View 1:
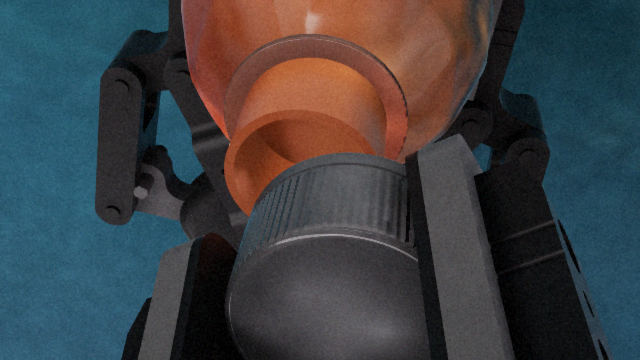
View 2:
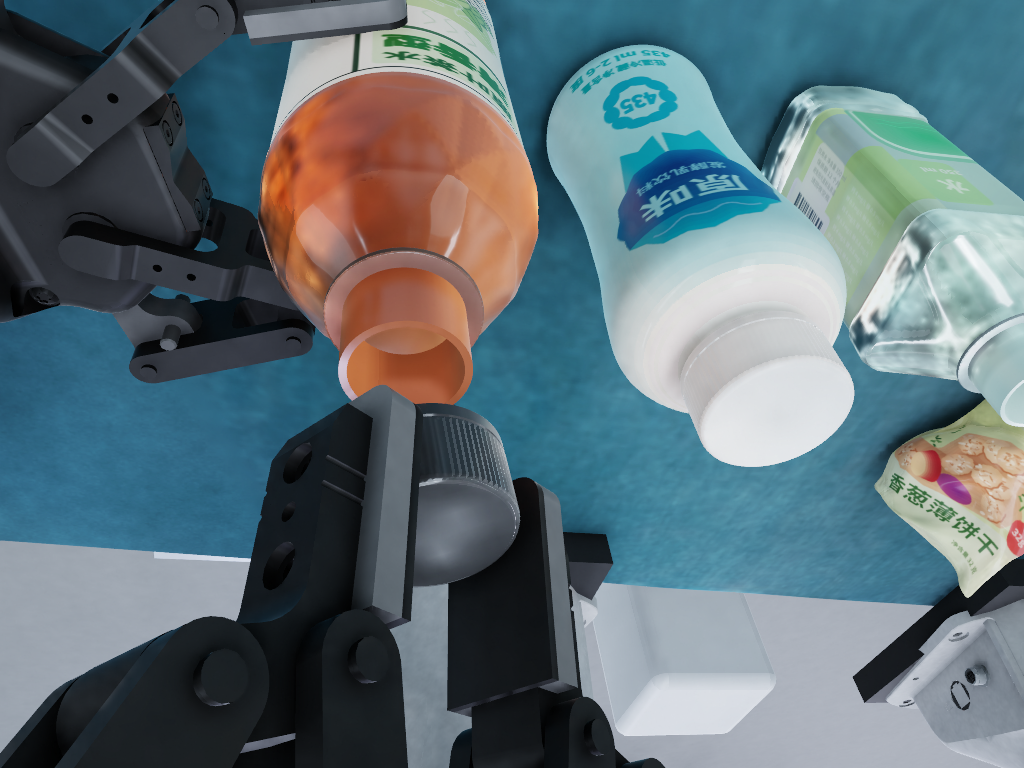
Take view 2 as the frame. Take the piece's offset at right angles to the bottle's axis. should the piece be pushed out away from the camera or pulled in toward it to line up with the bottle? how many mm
pulled in toward the camera, 8.7 mm
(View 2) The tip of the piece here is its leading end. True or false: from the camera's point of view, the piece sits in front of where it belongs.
False
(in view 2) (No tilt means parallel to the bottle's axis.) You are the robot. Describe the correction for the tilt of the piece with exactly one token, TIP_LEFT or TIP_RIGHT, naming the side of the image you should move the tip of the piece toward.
TIP_RIGHT
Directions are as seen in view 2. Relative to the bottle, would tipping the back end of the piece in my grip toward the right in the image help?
No
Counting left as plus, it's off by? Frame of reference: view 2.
-2.3 mm
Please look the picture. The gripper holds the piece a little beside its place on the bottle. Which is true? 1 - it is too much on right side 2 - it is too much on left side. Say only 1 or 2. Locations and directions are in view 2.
1
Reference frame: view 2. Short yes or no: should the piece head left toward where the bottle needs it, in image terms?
Yes
